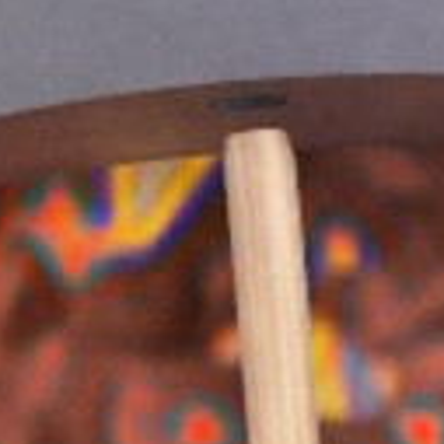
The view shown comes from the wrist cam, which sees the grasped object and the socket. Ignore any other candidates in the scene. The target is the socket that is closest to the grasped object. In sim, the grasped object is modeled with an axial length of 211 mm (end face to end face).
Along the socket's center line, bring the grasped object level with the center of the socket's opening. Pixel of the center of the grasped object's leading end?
(255, 99)
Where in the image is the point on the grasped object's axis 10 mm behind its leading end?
(268, 259)
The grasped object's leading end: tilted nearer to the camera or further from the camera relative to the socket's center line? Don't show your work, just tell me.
Further
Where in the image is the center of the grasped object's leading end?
(257, 137)
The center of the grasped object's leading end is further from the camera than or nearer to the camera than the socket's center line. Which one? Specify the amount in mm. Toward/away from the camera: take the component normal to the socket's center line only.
1.5 mm nearer
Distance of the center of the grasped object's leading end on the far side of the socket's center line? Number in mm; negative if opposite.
-1.5
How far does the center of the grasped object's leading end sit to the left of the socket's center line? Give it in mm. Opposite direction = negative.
-0.6
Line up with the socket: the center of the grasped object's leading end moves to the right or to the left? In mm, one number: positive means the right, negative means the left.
-0.6
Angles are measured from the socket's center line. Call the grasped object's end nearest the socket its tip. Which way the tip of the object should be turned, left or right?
It should be turned to the right.
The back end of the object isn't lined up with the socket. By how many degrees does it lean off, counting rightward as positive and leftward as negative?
+2°
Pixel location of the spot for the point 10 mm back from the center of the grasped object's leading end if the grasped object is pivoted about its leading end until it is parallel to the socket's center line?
(265, 261)
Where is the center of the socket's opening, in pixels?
(247, 103)
